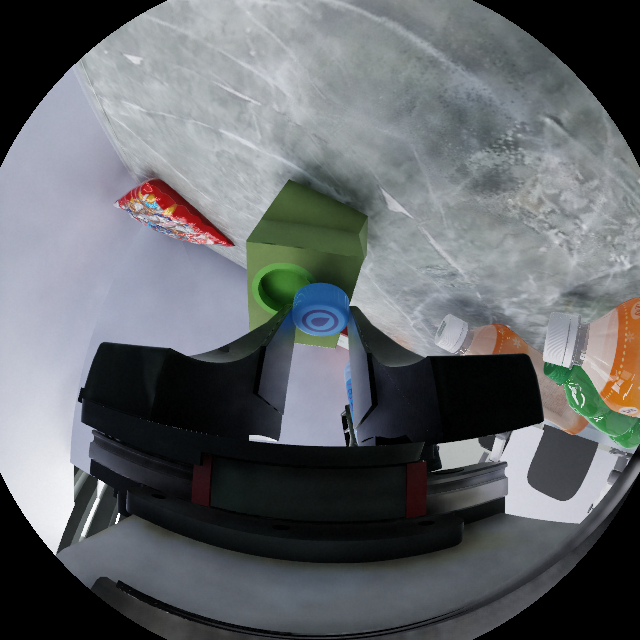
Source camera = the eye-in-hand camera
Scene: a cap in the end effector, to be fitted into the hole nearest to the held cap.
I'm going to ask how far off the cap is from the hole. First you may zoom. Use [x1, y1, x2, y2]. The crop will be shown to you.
[190, 210, 400, 420]
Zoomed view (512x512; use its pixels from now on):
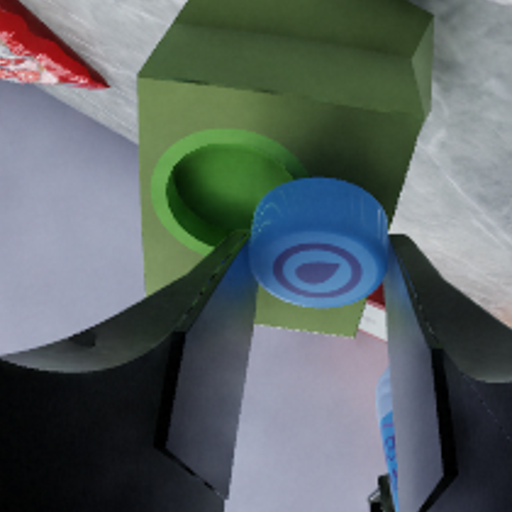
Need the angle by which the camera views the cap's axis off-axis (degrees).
48°
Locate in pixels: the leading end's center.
[320, 226]
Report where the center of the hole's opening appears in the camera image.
[232, 200]
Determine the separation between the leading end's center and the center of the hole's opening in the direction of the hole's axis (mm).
5.1 mm
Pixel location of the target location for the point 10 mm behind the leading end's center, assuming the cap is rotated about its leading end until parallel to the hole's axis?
[319, 254]
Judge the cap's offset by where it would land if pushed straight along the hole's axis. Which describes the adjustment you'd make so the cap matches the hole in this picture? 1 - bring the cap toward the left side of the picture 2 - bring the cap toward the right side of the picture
1
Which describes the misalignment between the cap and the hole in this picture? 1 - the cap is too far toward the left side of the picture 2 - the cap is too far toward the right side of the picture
2
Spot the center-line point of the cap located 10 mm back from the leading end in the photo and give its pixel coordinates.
[318, 258]
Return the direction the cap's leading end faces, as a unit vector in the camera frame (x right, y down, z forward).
[0.05, -0.78, 0.62]
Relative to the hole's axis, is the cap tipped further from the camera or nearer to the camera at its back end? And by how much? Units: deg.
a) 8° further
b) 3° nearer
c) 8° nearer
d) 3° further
a
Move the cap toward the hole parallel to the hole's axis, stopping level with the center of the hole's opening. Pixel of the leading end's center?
[321, 214]
